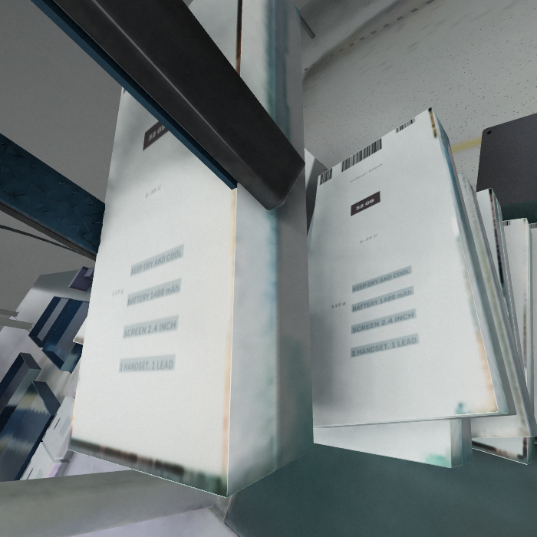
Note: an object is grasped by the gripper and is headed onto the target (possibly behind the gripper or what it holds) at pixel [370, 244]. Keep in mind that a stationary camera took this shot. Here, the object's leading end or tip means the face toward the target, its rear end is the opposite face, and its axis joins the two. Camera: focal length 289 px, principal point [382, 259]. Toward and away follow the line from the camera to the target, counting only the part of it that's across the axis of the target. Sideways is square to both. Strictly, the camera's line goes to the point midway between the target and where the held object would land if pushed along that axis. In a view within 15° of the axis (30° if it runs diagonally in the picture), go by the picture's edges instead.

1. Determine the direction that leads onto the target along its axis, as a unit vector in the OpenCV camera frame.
[0.55, 0.42, 0.72]

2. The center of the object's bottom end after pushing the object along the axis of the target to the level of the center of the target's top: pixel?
[320, 274]

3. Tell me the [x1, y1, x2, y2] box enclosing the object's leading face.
[151, 10, 314, 449]

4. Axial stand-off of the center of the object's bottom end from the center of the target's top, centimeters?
5.4 cm

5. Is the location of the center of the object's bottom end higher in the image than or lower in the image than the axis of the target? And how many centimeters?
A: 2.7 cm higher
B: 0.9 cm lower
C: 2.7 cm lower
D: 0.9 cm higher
C

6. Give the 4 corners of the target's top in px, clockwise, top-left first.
[317, 175], [432, 105], [500, 413], [287, 428]

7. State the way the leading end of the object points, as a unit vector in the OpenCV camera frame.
[0.50, 0.16, 0.85]

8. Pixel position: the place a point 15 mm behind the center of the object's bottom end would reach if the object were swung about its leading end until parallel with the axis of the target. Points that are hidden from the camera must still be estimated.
[185, 200]

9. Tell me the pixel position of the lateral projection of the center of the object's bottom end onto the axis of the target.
[283, 174]

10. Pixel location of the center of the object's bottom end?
[224, 221]

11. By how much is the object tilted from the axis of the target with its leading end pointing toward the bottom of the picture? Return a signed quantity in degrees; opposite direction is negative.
-11

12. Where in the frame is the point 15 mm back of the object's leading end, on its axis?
[184, 210]

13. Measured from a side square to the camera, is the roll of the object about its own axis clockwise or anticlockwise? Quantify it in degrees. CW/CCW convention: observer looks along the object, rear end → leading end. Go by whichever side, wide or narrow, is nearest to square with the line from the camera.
25° anticlockwise

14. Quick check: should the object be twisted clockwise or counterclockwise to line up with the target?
counterclockwise

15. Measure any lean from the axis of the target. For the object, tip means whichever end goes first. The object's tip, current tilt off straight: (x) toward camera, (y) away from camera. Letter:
y

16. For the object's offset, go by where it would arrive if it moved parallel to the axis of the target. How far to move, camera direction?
20 mm toward the camera.

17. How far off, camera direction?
20 mm too far from the camera.

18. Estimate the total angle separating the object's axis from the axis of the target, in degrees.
17

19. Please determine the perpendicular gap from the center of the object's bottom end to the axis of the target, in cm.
3.3
